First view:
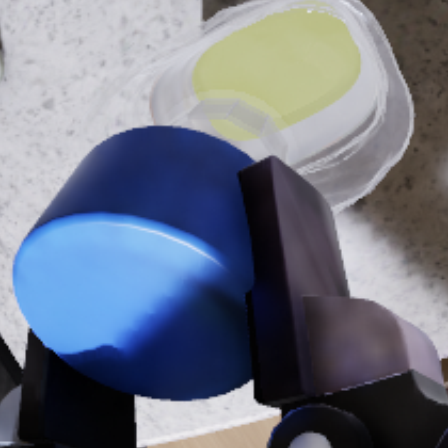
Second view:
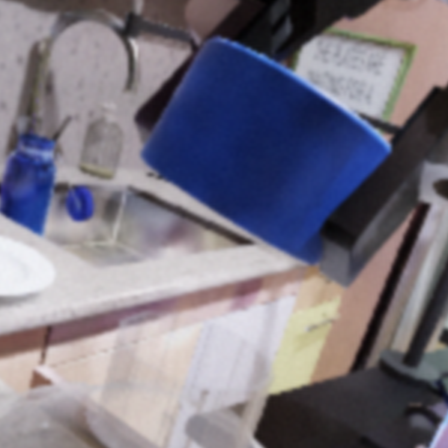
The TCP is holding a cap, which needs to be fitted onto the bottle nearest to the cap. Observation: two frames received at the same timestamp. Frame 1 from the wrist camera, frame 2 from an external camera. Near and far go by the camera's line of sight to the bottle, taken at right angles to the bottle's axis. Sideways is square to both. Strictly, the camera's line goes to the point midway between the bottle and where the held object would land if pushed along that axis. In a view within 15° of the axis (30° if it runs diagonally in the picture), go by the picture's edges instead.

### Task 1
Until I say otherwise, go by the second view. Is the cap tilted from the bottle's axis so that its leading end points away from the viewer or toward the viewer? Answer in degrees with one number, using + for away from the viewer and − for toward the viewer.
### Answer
-8
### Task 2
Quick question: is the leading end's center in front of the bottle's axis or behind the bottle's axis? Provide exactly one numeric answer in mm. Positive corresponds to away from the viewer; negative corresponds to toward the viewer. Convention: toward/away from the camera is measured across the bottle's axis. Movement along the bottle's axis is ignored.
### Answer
-2.3
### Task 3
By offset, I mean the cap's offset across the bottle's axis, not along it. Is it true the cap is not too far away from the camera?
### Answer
Yes
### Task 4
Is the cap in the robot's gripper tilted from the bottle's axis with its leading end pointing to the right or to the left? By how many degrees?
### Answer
15° left
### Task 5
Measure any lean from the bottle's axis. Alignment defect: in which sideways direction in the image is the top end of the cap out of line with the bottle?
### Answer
Right
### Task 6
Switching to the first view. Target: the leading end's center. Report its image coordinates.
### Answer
(178, 221)
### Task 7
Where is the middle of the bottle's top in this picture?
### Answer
(210, 186)
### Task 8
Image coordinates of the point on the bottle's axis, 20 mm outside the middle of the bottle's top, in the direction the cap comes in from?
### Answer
(194, 216)
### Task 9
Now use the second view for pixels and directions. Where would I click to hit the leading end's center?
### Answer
(227, 212)
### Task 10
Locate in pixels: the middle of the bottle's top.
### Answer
(196, 348)
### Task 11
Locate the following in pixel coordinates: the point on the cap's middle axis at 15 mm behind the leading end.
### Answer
(267, 146)
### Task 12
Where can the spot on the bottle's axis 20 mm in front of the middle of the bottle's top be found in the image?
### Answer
(222, 265)
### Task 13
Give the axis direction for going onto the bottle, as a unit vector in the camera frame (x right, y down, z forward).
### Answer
[-0.27, 0.90, 0.34]
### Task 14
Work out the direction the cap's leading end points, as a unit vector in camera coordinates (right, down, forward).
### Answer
[-0.52, 0.83, 0.21]
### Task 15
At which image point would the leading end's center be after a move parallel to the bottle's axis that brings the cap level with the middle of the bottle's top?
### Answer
(184, 349)
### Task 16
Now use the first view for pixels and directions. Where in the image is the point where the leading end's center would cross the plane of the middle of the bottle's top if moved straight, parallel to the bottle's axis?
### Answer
(208, 173)
